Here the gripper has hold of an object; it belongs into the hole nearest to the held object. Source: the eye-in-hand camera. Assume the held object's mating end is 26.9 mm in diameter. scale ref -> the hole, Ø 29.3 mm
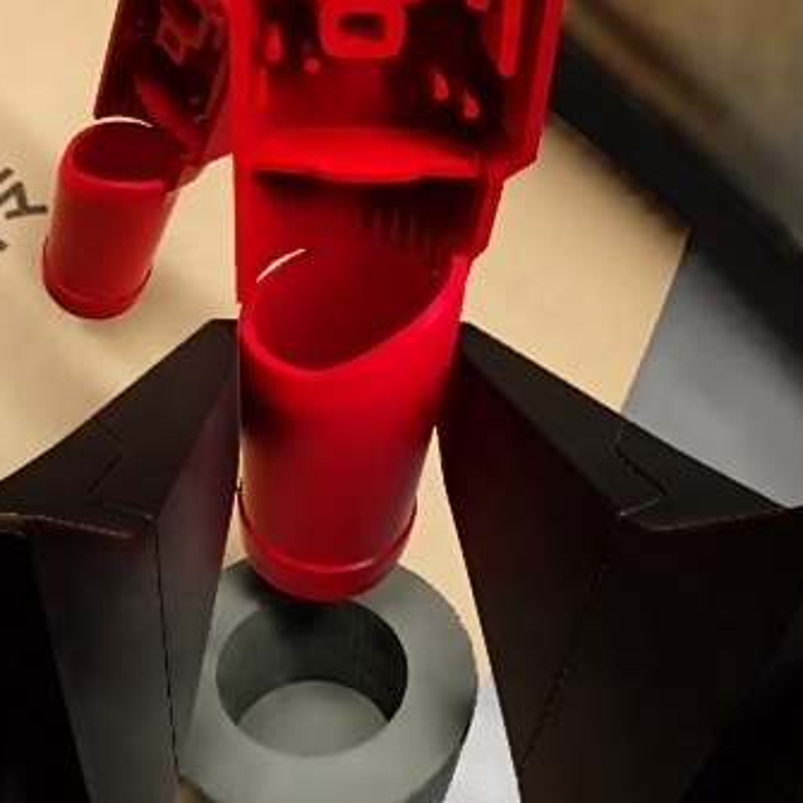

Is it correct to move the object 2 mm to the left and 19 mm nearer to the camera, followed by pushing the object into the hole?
Not yet. Swing the object's back end 3.9 deg to the left and 6.1 deg further from the camera, pivoting on its leading end. Then make that move, and push it straight in.
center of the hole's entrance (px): (312, 671)
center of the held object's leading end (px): (323, 530)
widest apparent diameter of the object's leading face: 165 px
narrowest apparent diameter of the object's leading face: 137 px
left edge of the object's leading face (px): (240, 528)
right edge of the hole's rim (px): (408, 668)
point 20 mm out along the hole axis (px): (311, 598)
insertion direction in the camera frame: [0.09, 0.81, 0.57]
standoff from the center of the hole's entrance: 11 mm
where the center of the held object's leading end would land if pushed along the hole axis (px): (323, 571)
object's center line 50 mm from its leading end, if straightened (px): (319, 260)
